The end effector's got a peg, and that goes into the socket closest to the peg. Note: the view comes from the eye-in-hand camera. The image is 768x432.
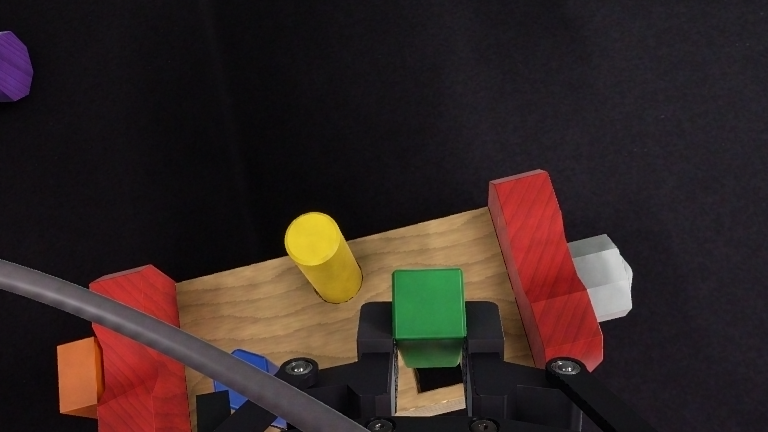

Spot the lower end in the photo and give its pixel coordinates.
[430, 340]

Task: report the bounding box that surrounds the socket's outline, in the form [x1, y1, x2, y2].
[406, 332, 467, 393]

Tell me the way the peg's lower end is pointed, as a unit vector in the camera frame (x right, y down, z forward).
[0.07, 0.31, 0.95]

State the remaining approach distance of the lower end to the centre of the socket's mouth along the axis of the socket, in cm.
Unclear when looking along the axis: roughly 1.60 to 4.00 cm. A side view would help.

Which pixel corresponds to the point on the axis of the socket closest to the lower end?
[432, 347]

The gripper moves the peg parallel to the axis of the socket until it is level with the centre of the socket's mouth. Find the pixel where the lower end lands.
[435, 356]

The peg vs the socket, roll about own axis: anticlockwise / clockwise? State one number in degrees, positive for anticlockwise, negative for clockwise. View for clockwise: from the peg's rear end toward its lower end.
-12

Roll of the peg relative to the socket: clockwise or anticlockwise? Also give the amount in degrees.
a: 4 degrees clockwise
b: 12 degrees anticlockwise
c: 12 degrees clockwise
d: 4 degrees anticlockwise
c

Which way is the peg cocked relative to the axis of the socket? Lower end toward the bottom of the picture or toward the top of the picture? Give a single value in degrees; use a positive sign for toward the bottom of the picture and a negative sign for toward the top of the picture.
-3

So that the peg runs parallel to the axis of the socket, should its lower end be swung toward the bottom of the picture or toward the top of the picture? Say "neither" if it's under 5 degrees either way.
neither

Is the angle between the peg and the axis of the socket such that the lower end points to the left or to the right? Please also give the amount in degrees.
3 degrees left

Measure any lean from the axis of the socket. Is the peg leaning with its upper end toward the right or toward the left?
Its upper end is leaning toward the right.

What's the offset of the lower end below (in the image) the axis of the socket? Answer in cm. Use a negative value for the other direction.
-0.20

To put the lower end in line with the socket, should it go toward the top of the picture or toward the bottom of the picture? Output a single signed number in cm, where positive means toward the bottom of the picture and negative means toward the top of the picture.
+0.20
